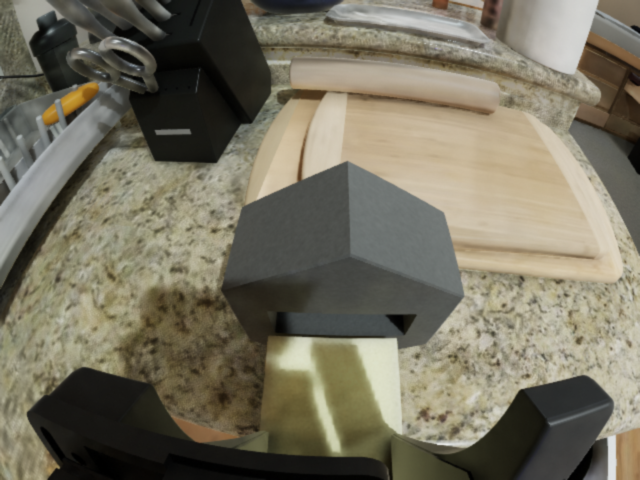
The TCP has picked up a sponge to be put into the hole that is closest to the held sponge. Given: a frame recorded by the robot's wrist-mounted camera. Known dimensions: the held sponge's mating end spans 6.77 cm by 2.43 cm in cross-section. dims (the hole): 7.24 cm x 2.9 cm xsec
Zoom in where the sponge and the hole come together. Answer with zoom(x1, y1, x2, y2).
zoom(200, 220, 460, 480)
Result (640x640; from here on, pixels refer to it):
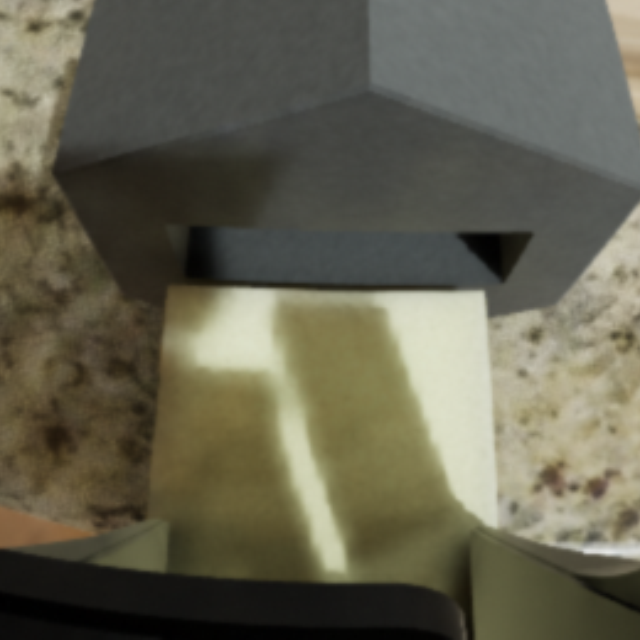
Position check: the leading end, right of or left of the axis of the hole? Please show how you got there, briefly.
Leading end at (325, 306), hole at (348, 260)
Gap along the axis ≈ 4.9 mm
Pushed straight in, it lands at (326, 285)
Its miss has a component of 21.6 px left
Scale that way ≈ 4.63 px/mm
Offset = 21.6 / 4.63 = 4.7 mm
Final answer: left
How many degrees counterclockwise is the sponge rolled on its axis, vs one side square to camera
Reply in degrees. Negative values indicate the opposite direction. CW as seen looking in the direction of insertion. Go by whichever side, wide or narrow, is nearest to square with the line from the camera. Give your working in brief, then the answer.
Across its leading end, its midline runs from (175, 299) to (474, 306)
Square to the camera, that would run from (175, 300) to (475, 305)
So it's rolled about 1° clockwise
Final answer: -1
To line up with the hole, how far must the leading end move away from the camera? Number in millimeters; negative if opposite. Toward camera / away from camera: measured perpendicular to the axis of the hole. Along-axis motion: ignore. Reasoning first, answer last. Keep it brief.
Leading end at (325, 306), hole at (348, 260)
Gap along the axis ≈ 4.9 mm
Pushed straight in, it lands at (326, 285)
Its miss has a component of 26.0 px away from the camera
Scale that way ≈ 1.66 px/mm
Offset = 26.0 / 1.66 = 15.7 mm
Final answer: -15.7
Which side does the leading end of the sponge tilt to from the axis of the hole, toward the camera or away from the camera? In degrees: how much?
0°
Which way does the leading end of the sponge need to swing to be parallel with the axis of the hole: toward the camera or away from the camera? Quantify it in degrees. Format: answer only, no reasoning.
0°
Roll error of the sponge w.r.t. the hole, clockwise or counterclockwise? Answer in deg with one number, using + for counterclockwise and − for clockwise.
0
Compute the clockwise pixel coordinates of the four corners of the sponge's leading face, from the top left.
(167, 281), (486, 288), (465, 322), (182, 315)
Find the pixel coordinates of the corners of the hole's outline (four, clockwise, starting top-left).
(164, 223), (536, 231), (503, 284), (184, 277)
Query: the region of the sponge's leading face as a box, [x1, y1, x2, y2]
[167, 281, 486, 322]
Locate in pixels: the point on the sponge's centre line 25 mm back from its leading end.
(323, 415)
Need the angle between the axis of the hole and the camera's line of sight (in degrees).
68°
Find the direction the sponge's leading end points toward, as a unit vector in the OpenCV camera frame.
[0.04, -0.79, 0.61]
